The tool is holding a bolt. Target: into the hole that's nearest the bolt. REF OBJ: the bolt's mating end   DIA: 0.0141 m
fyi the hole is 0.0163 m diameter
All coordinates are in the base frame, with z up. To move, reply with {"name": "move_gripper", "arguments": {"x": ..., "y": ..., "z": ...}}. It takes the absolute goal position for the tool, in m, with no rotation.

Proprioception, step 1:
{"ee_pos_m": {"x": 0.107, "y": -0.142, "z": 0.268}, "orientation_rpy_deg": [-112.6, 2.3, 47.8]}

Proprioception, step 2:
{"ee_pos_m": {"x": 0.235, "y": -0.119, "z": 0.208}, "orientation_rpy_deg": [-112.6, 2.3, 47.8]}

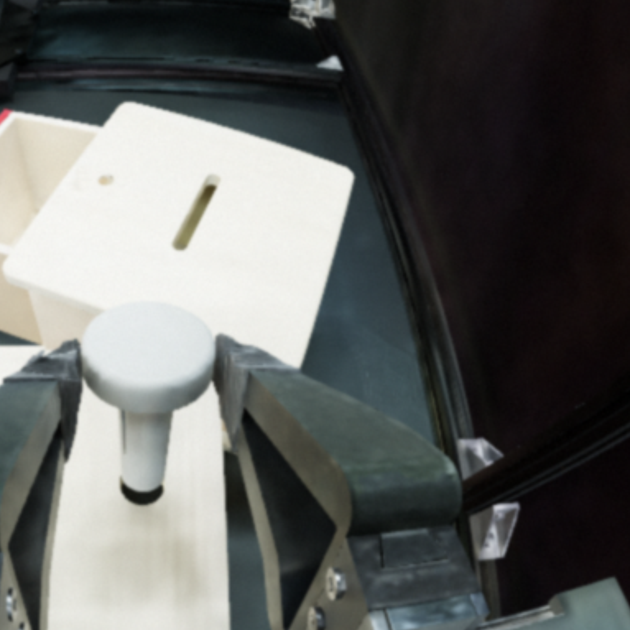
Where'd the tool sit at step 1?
{"x": 0.107, "y": -0.142, "z": 0.268}
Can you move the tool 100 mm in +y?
{"name": "move_gripper", "arguments": {"x": 0.235, "y": -0.019, "z": 0.208}}
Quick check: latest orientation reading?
[-112.6, 2.3, 47.8]
